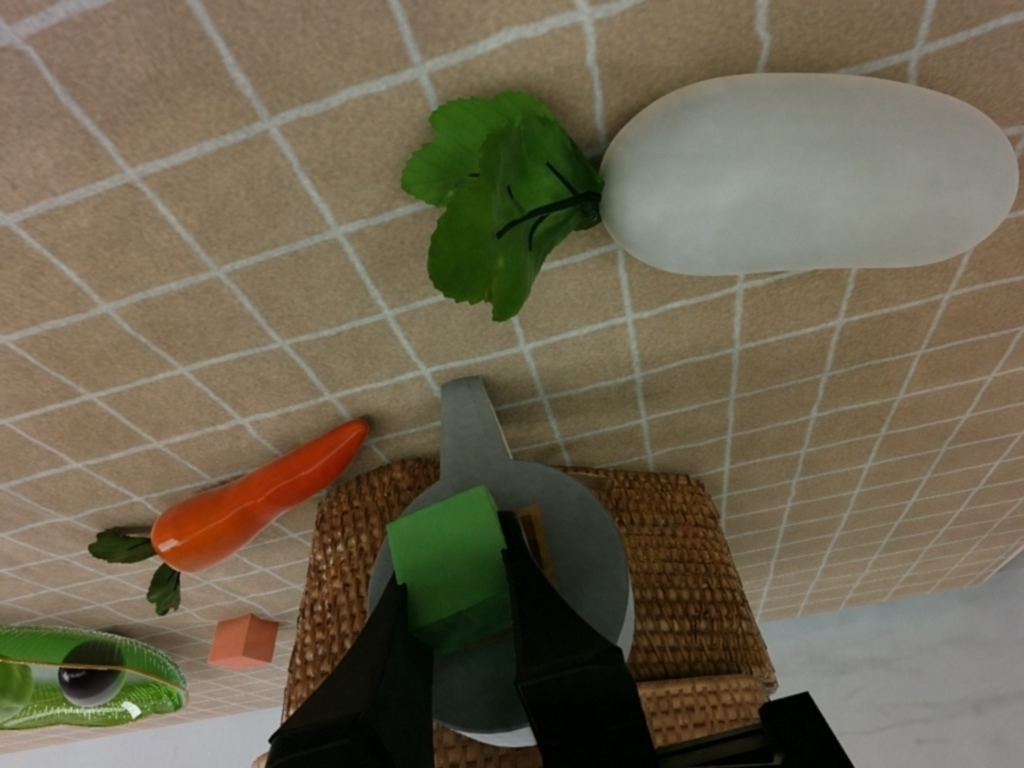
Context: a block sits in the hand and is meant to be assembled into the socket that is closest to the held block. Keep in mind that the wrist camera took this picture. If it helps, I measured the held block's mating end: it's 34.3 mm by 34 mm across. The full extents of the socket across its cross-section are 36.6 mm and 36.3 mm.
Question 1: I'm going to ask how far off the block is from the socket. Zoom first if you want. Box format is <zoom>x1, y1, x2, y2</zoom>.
<zoom>370, 460, 640, 730</zoom>
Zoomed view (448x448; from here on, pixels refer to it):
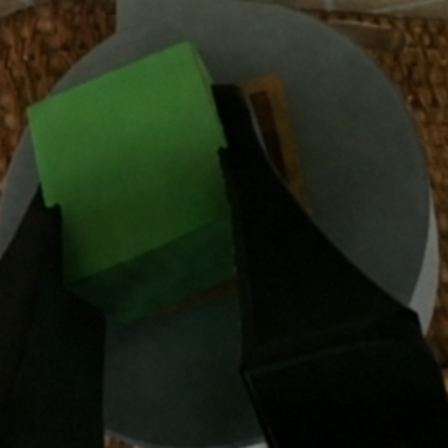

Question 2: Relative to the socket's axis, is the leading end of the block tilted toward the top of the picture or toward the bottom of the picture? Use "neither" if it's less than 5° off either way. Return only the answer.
neither

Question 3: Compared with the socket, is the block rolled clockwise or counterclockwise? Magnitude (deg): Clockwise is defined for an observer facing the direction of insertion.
counterclockwise, 8°

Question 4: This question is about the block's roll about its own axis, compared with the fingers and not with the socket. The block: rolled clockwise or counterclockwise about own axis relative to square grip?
counterclockwise

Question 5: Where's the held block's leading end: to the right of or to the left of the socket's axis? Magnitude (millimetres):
left, 4.7 mm

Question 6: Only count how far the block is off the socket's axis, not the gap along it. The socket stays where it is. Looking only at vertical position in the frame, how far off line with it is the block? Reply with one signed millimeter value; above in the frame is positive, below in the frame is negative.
-4.1 mm

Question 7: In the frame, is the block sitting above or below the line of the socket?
Below

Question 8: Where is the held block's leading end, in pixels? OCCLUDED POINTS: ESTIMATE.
[179, 209]

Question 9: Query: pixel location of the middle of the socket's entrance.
[203, 189]

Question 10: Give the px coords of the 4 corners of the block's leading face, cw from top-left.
[87, 167], [227, 106], [282, 256], [125, 325]

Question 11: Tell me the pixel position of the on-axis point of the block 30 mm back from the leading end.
[137, 160]

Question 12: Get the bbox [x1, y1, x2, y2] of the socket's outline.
[113, 89, 306, 303]

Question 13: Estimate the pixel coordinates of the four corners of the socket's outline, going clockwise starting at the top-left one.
[113, 133], [267, 89], [306, 255], [131, 303]

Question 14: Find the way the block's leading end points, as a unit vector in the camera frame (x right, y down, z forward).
[0.21, 0.60, 0.78]

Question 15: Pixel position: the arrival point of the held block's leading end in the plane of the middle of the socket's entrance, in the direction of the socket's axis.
[181, 211]

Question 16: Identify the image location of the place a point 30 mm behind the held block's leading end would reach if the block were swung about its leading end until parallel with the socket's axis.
[135, 155]
